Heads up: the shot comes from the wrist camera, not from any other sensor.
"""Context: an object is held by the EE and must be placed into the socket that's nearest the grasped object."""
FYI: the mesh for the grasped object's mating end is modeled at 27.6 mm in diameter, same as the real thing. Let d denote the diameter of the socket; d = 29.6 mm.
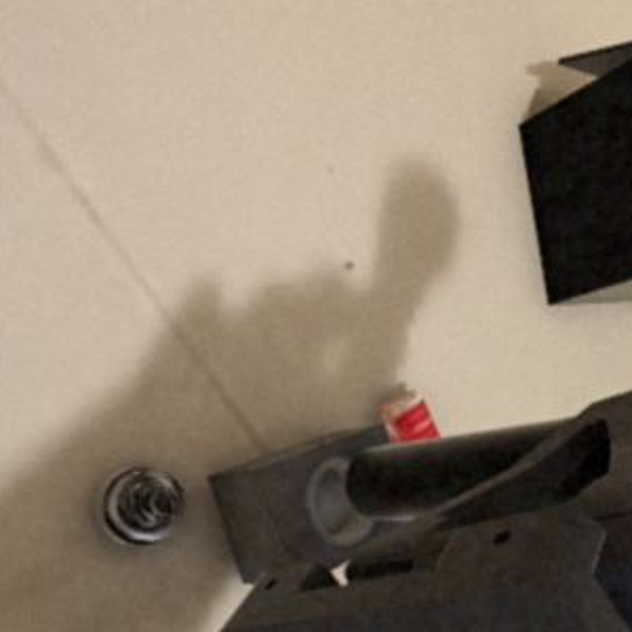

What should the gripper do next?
Tilt the object's back end 4° away from the viewer, pivoting on its leading end. Move the object 0.006 m toward the bottom of the picture and 0.012 m toward the viewer. Then guide it straight in.

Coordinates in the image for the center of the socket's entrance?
(343, 501)

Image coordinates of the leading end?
(375, 483)

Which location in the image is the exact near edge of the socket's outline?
(310, 503)

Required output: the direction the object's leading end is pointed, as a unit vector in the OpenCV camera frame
[-0.58, 0.06, 0.81]

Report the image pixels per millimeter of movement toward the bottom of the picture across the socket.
2.7

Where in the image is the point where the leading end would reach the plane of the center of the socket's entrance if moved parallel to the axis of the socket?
(369, 484)
